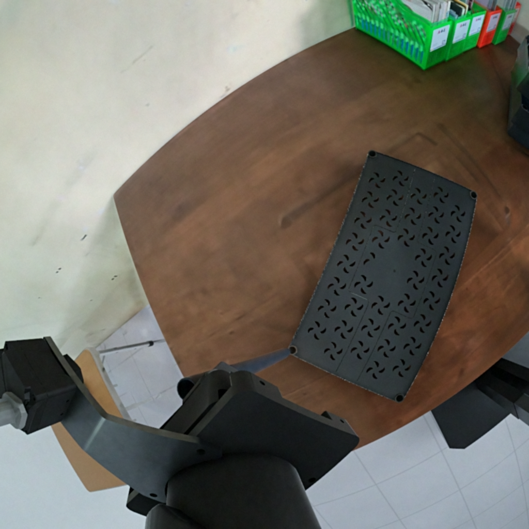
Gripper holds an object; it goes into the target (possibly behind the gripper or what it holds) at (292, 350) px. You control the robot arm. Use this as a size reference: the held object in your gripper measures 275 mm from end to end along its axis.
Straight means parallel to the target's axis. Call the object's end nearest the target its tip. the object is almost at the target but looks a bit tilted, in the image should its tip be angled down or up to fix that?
its tip should be angled up.
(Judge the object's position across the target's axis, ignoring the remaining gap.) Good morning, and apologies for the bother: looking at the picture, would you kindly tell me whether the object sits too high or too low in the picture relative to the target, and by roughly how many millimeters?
Too high, by 3 mm
